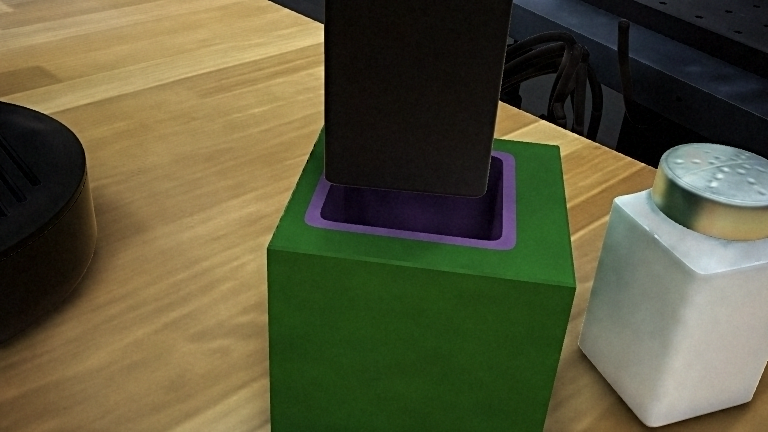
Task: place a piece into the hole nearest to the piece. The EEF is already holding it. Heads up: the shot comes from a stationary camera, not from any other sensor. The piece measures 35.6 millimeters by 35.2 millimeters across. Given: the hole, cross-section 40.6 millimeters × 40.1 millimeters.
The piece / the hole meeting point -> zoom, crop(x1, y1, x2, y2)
crop(230, 0, 580, 350)
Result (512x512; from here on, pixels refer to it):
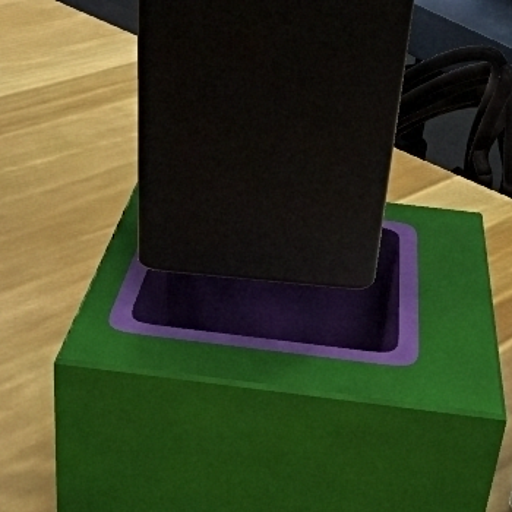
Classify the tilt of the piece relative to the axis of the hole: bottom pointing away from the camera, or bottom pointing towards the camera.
away
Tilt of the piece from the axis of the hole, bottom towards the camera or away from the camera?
away
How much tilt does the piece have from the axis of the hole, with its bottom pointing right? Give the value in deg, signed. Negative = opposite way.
1
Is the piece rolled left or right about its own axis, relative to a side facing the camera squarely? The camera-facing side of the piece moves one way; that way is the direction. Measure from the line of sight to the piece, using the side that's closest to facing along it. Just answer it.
left
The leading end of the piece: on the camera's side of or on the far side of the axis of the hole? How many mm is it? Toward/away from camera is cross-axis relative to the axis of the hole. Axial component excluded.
0.9 mm to the far side
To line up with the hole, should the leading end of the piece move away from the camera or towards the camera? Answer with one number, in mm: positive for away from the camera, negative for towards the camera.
-0.9
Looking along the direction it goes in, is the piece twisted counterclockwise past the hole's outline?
Yes.
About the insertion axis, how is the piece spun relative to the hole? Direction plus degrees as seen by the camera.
CCW 2°
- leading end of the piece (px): (263, 224)
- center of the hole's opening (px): (274, 271)
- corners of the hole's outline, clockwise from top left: (172, 203), (400, 229), (398, 355), (127, 321)
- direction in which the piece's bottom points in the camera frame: [-0.04, 0.81, 0.58]
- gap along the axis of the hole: 7.9 mm
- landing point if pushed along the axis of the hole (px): (259, 267)
